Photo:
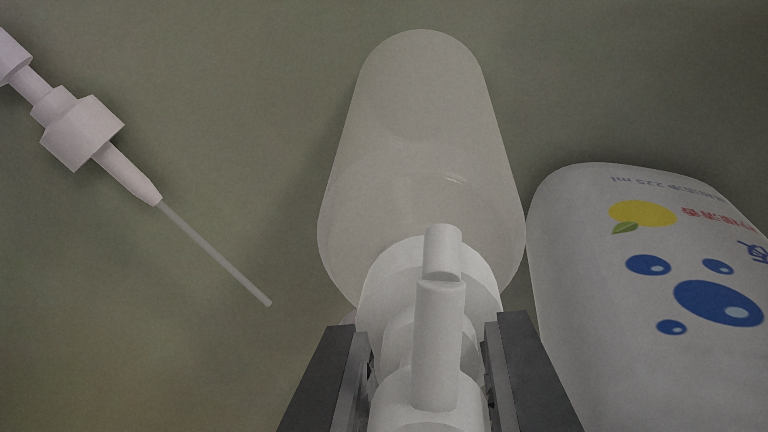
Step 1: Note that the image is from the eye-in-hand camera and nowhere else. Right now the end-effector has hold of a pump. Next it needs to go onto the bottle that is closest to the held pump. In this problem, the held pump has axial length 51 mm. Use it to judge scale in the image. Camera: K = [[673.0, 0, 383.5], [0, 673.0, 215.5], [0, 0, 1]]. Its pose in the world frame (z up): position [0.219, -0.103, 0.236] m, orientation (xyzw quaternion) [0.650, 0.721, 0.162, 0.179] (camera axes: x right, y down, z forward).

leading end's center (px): (430, 298)
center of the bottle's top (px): (420, 270)
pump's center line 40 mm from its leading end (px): (430, 416)
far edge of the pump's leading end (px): (430, 359)
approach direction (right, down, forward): [0.05, -0.47, 0.88]
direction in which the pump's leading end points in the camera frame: [0.06, -0.26, 0.96]
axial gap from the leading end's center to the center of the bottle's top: 0.0121 m
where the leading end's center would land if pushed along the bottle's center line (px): (429, 263)

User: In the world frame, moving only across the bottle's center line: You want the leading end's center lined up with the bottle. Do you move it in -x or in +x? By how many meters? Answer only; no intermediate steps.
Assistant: +x, 0.0019 m

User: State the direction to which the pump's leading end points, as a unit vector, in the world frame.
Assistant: [0.22, 0.04, -0.98]

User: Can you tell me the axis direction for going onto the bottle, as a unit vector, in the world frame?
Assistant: [0.00, 0.00, -1.00]

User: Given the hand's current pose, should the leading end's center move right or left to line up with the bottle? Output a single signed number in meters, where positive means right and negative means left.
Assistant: -0.0017

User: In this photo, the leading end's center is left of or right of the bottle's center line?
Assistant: right

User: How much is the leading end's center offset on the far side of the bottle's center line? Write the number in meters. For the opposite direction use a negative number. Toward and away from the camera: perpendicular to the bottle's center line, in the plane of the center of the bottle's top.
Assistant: -0.0017

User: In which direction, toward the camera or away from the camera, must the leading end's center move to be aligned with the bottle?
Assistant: away

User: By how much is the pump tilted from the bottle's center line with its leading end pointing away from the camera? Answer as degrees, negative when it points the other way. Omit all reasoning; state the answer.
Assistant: 12.7

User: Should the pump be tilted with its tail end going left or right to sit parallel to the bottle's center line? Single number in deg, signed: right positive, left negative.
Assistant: 0.5

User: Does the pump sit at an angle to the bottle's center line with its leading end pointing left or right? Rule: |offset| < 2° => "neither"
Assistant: neither

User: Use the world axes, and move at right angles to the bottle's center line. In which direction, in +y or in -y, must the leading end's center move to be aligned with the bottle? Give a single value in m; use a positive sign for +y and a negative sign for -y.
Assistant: -0.0015
